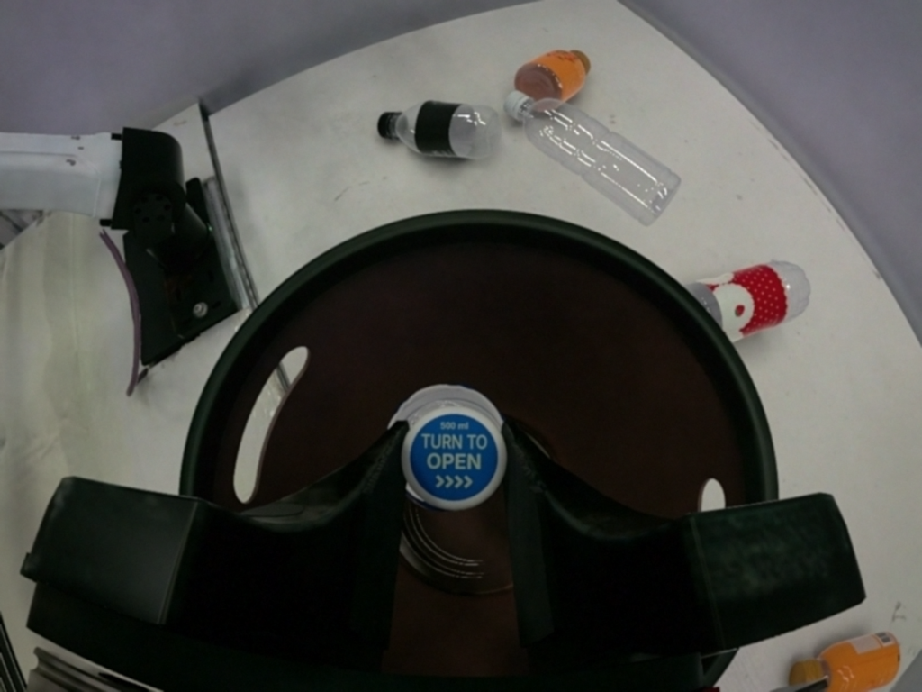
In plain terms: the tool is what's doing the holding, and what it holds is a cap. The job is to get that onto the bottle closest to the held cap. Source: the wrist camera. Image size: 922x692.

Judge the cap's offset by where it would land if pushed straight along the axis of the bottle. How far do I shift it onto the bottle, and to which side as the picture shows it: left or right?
5 mm to the left
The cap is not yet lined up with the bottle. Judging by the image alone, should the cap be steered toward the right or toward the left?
Toward the left
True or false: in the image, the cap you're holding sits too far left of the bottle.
False
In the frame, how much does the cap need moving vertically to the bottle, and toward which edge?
13 mm, toward the top edge
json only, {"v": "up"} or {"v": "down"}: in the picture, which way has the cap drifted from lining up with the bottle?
{"v": "down"}
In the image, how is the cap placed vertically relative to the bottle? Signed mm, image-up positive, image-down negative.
-13 mm
